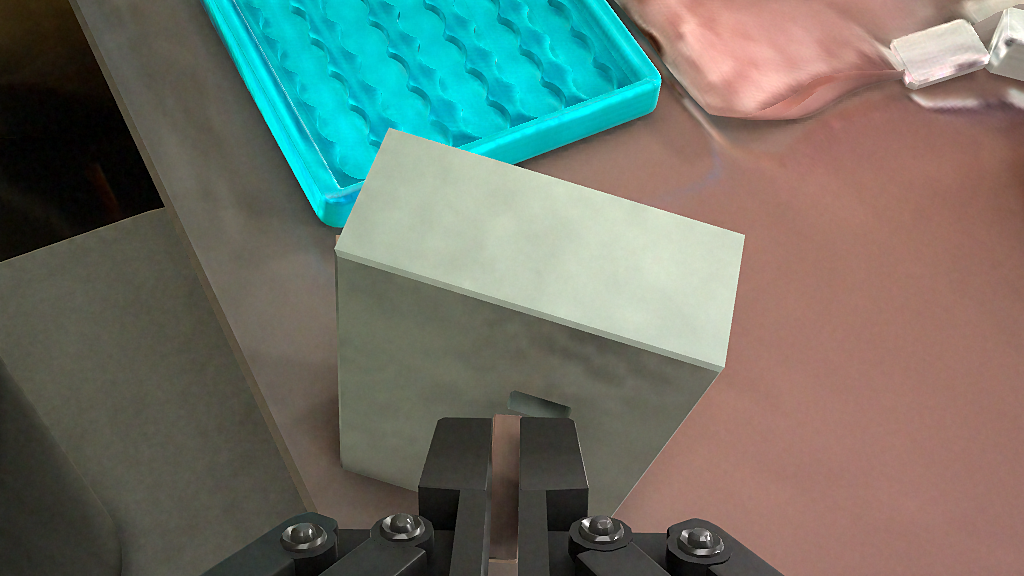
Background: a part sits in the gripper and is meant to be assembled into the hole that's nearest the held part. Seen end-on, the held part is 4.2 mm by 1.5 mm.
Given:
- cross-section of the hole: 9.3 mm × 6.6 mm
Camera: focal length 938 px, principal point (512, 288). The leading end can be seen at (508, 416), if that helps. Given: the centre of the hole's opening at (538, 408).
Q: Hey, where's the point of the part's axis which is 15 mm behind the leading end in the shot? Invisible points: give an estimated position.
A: (503, 514)
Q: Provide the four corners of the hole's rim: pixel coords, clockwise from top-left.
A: (511, 389), (573, 408), (564, 425), (505, 407)
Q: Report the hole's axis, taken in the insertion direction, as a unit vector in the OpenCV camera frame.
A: [0.25, -0.81, 0.54]
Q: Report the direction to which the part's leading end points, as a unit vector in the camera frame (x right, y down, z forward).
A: [0.04, -0.81, 0.58]
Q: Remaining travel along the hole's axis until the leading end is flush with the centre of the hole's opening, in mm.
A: 2.5 mm
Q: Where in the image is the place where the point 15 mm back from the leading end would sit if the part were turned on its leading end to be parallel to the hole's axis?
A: (480, 512)
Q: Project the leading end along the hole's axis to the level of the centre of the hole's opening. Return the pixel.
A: (512, 401)
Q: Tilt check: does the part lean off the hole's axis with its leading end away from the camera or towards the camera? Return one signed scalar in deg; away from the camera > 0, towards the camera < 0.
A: 3
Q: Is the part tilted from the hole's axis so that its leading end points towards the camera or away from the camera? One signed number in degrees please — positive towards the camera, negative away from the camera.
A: -3
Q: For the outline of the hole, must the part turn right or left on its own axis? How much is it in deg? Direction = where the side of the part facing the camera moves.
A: 2 degrees right
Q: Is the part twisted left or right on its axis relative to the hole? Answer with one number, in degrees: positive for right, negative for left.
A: -2
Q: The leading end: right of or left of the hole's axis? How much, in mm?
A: 4.0 mm left
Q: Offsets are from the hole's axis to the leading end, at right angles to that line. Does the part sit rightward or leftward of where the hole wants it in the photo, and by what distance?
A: Leftward, 4.0 mm
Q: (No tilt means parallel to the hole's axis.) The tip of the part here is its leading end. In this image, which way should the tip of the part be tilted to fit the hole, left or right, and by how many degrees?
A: Right, 12 degrees
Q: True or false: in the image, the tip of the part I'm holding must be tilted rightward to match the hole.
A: True
